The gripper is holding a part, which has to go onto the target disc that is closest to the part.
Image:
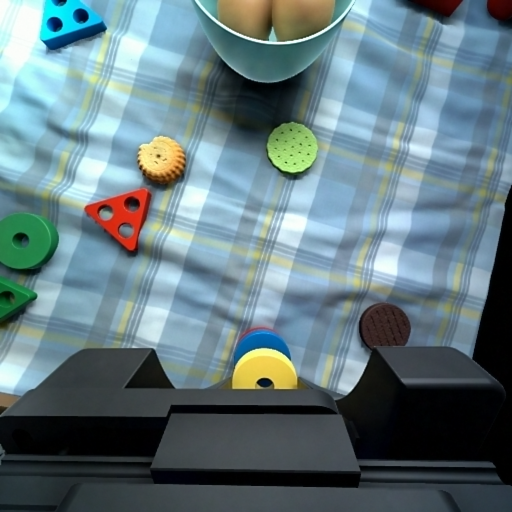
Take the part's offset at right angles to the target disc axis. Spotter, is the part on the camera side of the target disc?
No
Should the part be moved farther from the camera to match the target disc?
No
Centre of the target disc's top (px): [262, 361]
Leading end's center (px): [264, 378]
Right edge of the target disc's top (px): [291, 356]
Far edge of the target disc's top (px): [267, 390]
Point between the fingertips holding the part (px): [263, 382]
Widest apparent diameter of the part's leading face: 64 px
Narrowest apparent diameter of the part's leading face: 60 px
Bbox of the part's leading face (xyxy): [233, 348, 296, 408]
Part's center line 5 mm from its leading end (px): [264, 383]
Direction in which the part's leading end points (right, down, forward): [0.03, -0.08, 1.00]
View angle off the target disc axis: 25 degrees
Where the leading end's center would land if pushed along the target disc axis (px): [262, 367]
